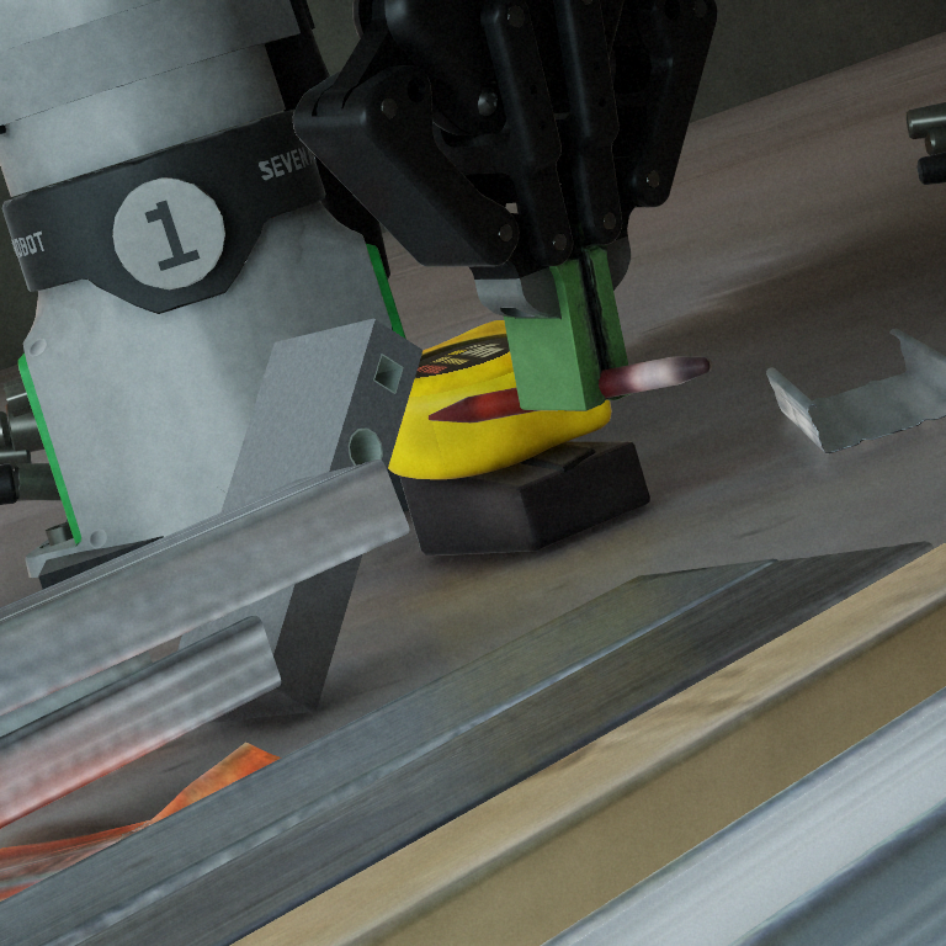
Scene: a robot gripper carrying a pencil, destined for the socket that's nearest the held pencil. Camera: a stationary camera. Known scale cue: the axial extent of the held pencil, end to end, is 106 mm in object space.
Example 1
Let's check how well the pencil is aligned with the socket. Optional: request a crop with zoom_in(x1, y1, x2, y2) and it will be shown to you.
zoom_in(300, 330, 540, 570)
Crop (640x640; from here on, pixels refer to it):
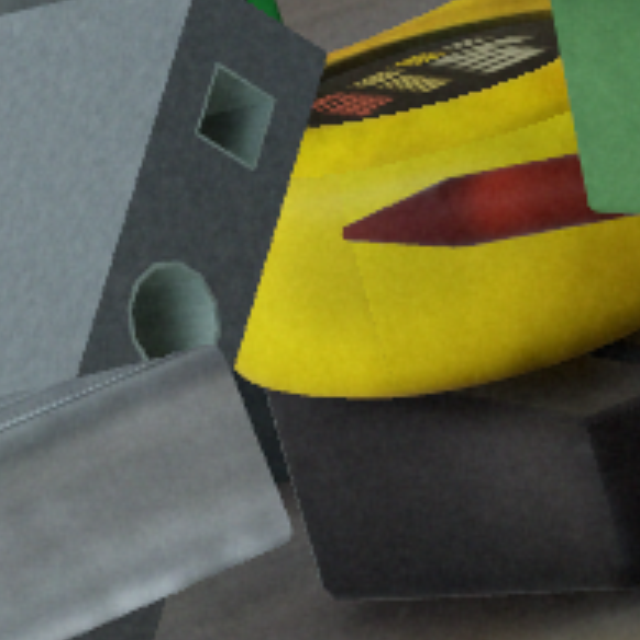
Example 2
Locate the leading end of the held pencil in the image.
(344, 234)
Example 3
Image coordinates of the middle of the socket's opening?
(174, 320)
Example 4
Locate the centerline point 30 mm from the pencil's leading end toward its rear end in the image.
(542, 196)
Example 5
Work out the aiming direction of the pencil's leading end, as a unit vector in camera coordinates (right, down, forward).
[-0.65, 0.11, 0.75]
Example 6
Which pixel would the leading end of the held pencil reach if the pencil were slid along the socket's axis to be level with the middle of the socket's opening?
(169, 269)
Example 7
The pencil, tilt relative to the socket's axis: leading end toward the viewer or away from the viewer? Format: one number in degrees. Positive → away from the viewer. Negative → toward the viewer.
+1
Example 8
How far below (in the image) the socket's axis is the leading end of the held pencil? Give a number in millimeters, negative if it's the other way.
-5.2
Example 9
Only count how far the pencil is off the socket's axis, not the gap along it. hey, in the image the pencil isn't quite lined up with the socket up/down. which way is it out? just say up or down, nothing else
up
